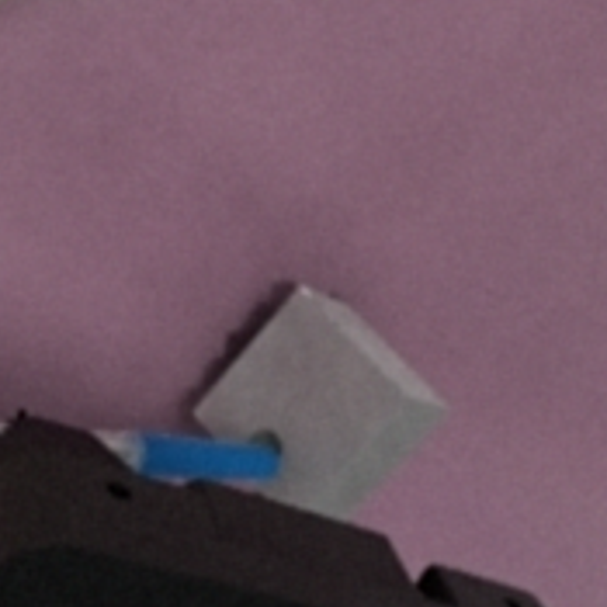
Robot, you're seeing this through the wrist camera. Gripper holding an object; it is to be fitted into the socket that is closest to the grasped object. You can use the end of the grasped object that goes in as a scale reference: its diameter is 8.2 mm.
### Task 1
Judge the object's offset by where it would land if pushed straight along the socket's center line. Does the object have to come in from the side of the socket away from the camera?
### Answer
No
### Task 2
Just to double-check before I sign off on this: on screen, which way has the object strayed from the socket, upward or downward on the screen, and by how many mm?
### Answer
Downward, 3.5 mm
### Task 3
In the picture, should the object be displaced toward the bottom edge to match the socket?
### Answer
No
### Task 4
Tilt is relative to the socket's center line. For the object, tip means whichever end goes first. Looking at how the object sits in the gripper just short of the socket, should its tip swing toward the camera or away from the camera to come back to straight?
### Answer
Its tip should swing 15° away from the camera.
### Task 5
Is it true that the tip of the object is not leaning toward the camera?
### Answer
No
